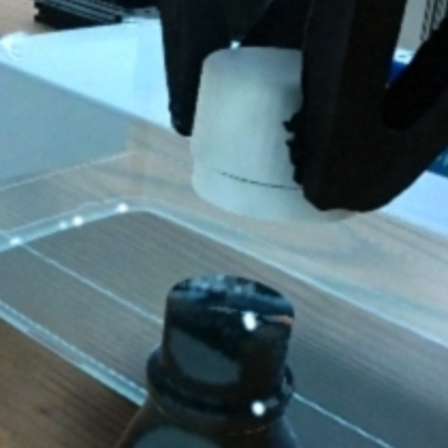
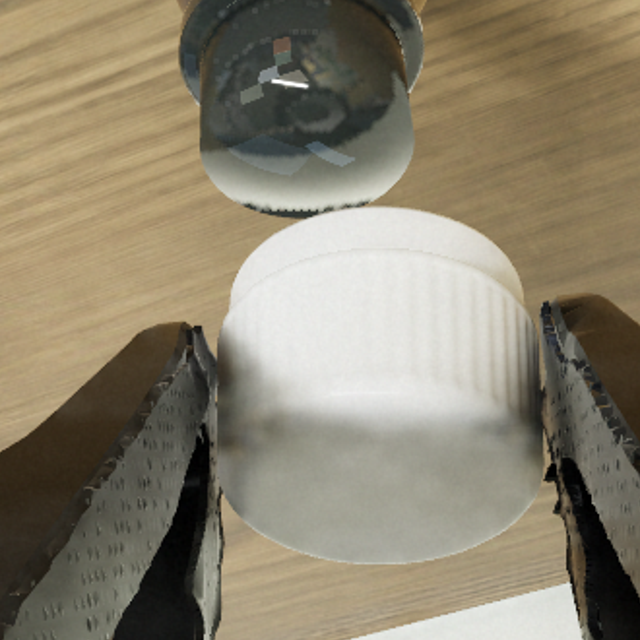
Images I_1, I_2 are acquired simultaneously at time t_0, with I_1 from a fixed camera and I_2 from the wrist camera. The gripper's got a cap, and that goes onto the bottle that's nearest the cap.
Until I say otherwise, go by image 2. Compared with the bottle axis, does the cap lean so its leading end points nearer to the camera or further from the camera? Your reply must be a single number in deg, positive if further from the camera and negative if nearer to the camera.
1

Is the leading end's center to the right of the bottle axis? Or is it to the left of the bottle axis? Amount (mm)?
right, 5.9 mm

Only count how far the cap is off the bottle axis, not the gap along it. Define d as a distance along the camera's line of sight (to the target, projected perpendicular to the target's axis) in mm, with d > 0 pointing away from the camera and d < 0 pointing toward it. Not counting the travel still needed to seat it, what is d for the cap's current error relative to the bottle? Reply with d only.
-2.4

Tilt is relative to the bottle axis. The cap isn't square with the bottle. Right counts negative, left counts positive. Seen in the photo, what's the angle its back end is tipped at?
3°

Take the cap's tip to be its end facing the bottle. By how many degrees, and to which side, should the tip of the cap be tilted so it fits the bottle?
3° to the left
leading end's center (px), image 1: [277, 193]
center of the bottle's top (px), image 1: [230, 305]
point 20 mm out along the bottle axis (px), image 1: [244, 206]
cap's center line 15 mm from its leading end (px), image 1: [291, 104]
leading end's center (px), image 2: [376, 303]
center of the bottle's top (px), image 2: [307, 148]
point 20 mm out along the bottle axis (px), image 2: [316, 287]
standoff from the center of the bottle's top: 24.6 mm
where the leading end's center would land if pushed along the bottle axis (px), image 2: [359, 128]
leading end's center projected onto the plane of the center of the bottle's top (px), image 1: [257, 319]
